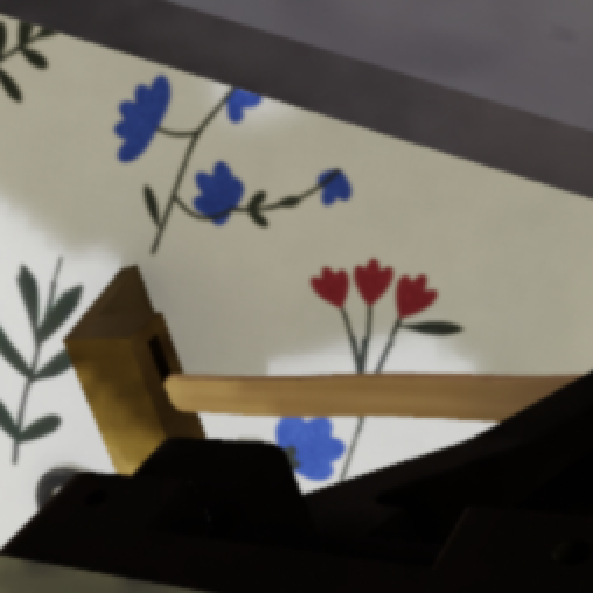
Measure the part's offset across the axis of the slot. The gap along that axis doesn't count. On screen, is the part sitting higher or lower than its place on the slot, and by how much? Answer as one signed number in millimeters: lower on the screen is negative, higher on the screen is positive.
-7.8 mm

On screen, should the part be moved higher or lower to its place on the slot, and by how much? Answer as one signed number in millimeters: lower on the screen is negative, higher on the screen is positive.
+7.8 mm

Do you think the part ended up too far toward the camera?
Yes

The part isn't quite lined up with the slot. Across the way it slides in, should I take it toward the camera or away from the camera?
away
